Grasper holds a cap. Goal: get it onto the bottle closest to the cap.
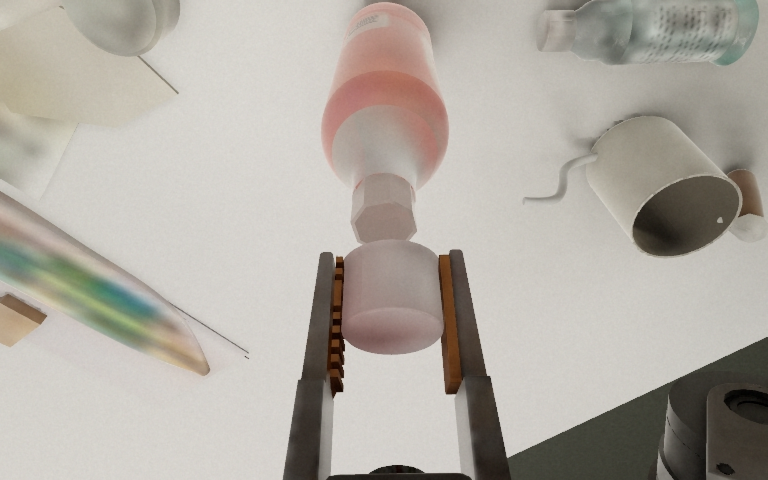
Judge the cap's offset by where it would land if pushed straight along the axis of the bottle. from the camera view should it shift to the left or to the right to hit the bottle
to the left

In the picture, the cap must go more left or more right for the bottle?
More left

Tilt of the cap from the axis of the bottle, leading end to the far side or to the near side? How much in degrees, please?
14° to the near side

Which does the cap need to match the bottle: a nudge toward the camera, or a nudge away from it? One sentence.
It needs a nudge away from the camera.

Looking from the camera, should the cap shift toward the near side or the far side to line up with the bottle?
Far side

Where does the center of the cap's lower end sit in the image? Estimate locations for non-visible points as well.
(391, 270)

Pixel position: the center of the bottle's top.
(383, 226)

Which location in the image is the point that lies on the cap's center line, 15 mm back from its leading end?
(392, 311)

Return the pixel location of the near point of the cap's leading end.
(391, 239)

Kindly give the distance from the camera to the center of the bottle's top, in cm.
16.8 cm

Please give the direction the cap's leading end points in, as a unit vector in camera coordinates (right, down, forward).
[-0.01, -0.79, 0.61]

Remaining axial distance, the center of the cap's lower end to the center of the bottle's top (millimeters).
26 mm

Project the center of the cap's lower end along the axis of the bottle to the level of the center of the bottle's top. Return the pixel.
(390, 221)

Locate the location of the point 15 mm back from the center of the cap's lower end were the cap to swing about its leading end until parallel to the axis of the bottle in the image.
(391, 304)

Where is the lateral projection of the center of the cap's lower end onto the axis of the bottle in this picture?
(383, 275)

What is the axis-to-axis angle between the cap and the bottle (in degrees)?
14
